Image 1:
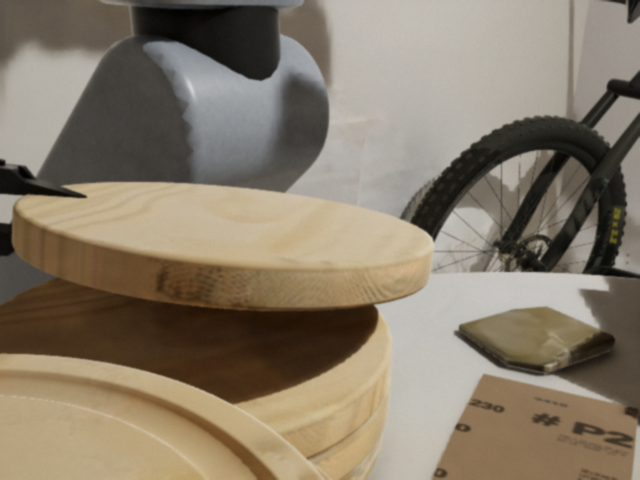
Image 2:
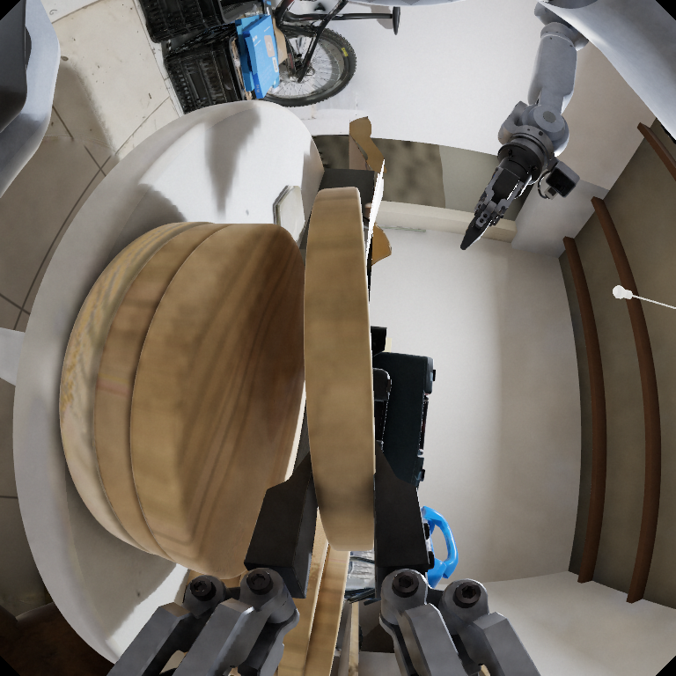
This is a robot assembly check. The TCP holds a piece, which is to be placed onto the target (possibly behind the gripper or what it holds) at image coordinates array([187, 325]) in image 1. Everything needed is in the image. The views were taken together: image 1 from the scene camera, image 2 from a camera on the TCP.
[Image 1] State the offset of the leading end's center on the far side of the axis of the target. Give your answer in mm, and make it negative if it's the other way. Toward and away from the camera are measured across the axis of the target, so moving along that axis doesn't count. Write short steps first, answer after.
Image 1: leading end at [228, 250], target at [187, 325]
Image 2: leading end at [336, 369], target at [273, 406]
Let g be the gap along the axis, d the offset away from image 1's camera, and s the offset to the right in image 1
s ≈ 21.2 mm
In image 1 it looks 36.9 mm out along the axis: 0.9 g + 0.43 d - 0.01 s = 36.9
In image 2 it looks -26.7 mm across the axis (down is positive): -0.75 d - 0.66 s = -26.7
Solving: g = 33.1 mm, d = 16.9 mm
=> 16.9
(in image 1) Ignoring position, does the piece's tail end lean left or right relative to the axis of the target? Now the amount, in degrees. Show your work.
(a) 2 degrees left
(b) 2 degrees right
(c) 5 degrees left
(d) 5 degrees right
Leading end at [228, 250]
10 mm back along its center line: [230, 231]
If it were straight, that would be at [228, 232]
The difference has a component of 1.8 px right
At about 1.99 px/mm, that's 1.8 / 1.99 = 0.9 mm
Its tail end leans asin(0.9 / 10) = 5° that way, so its leading end points left
=> d
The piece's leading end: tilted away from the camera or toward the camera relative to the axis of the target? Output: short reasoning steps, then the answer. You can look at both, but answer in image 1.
If it were straight, the piece would be seen about 70° from end-on
It's seen about 77° from end-on
Its tail end leans 77 - 70 = 7° away from the camera, so its leading end points toward the camera
=> Toward
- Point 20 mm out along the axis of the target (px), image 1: [186, 288]
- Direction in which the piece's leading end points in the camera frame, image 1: [-0.11, 0.97, 0.19]
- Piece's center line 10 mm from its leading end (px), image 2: [352, 369]
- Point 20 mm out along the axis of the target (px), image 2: [306, 411]
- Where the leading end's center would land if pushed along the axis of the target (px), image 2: [282, 363]
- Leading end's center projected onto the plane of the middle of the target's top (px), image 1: [228, 310]
